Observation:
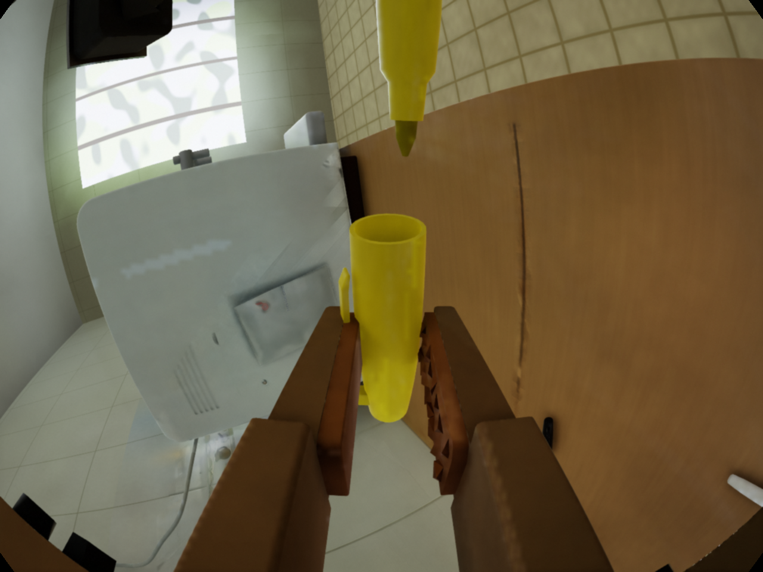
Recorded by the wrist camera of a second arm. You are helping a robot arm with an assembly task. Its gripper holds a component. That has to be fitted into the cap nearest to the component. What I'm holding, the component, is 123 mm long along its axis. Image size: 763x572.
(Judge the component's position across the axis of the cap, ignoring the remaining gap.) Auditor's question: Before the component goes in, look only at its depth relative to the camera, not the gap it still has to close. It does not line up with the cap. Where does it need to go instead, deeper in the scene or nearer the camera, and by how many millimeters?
Nearer the camera, 1.6 mm

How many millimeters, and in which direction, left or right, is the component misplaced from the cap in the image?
2.9 mm, right

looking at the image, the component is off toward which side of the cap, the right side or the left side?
the right side

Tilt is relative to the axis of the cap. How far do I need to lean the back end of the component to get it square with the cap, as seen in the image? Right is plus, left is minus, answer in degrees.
-2°
